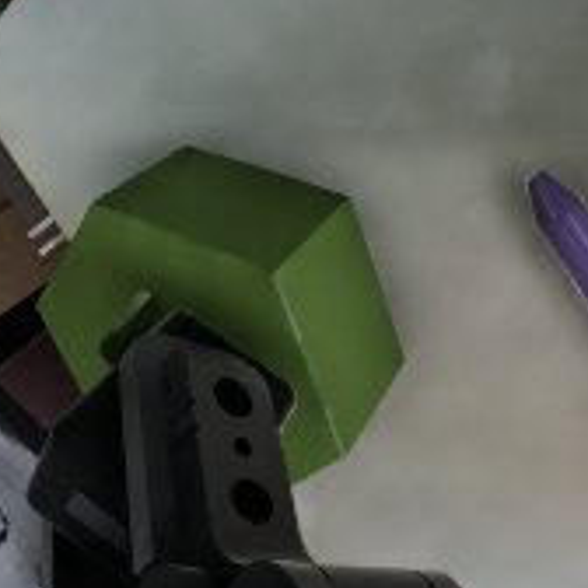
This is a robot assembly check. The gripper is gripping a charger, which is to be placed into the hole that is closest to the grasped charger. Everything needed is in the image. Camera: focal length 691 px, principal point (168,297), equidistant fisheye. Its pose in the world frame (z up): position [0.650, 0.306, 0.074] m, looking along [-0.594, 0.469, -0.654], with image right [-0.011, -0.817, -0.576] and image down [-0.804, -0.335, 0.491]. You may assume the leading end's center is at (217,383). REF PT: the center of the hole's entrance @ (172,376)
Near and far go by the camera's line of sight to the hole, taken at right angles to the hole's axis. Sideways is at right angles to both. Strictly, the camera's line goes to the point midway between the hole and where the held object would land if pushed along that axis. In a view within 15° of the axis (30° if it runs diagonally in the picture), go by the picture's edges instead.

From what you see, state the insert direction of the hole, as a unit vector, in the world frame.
[0.00, 0.00, -1.00]
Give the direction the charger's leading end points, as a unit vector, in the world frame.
[-0.13, 0.13, -0.98]
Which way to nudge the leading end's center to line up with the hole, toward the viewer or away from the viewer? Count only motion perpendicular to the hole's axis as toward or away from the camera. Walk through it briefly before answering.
Leading end at (217,383), hole at (172,376)
Gap along the axis ≈ 5.7 mm
Pushed straight in, it lands at (232,366)
Its miss has a component of 48.1 px toward the viewer
Scale that way ≈ 3.01 px/mm
Offset = 48.1 / 3.01 = 16.0 mm
Final answer: Away
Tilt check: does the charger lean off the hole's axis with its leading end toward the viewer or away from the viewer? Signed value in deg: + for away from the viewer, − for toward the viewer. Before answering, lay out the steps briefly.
Leading end at (217,383)
30 mm back along its center line: (141,478)
If it were straight, that would be at (121,483)
The difference has a component of 15.0 px toward the viewer
At about 2.84 px/mm, that's 15.0 / 2.84 = 5.3 mm
Its rear end leans asin(5.3 / 30) = 10° that way, so its leading end points away from the viewer
Final answer: +10
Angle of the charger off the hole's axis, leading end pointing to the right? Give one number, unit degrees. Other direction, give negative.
-3
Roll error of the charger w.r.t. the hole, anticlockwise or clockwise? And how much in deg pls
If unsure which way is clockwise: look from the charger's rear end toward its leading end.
10 deg anticlockwise
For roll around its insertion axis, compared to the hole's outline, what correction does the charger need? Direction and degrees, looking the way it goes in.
Clockwise 10°
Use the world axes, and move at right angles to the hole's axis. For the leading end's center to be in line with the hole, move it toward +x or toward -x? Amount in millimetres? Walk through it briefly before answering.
Move to the right ≈ -7.5 mm, along [-0.50, -0.87, 0.00]
Move away from the viewer ≈ 16.0 mm, along [-0.87, 0.50, 0.00]
x: -7.5 × -0.5 + 16.0 × -0.87 = -10.2 mm
Final answer: 10.2 mm -x
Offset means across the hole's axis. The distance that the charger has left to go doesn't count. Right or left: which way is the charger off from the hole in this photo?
It's off to the right.
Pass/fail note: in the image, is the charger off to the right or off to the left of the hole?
Off to the right
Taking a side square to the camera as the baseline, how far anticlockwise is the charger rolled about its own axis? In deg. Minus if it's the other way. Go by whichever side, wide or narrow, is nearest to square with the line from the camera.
+3
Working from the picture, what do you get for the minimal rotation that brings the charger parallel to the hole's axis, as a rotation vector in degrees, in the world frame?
[-7, -7, 0]
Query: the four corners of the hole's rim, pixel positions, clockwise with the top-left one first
(143,283), (264,405), (197,454), (94,350)
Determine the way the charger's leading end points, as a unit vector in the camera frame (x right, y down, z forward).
[0.46, -0.42, 0.78]
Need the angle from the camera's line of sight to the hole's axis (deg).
53
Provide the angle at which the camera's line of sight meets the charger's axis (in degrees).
41
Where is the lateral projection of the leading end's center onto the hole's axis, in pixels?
(157,391)
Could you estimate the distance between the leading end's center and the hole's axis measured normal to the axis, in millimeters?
17.7
